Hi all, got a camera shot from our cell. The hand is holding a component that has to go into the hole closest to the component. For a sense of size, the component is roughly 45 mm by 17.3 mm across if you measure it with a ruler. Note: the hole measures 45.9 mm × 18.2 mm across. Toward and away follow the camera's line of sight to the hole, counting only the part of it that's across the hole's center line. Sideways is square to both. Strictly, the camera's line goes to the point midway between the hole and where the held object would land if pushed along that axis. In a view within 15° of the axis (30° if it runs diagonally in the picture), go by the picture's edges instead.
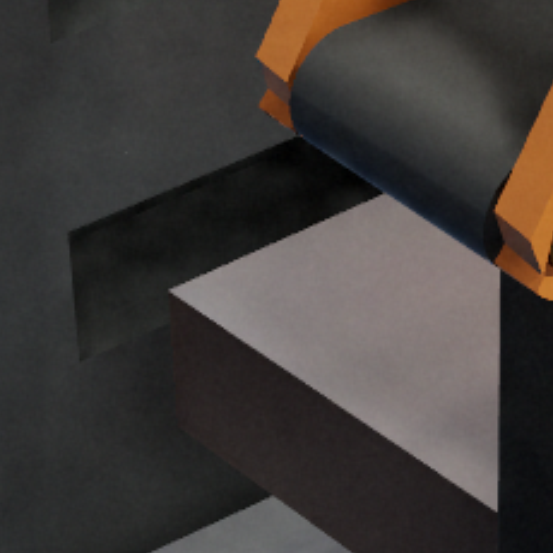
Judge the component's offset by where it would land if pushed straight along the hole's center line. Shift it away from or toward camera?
Toward

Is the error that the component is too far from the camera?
Yes

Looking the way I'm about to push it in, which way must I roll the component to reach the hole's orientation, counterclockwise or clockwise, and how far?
Counterclockwise, 3°.

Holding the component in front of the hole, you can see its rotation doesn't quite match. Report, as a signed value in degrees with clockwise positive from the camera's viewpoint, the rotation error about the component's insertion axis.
+3 degrees

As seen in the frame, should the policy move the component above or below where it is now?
Below

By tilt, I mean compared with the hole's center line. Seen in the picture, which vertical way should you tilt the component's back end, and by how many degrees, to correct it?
Down, 7°

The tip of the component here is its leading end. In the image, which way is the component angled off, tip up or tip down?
Tip down
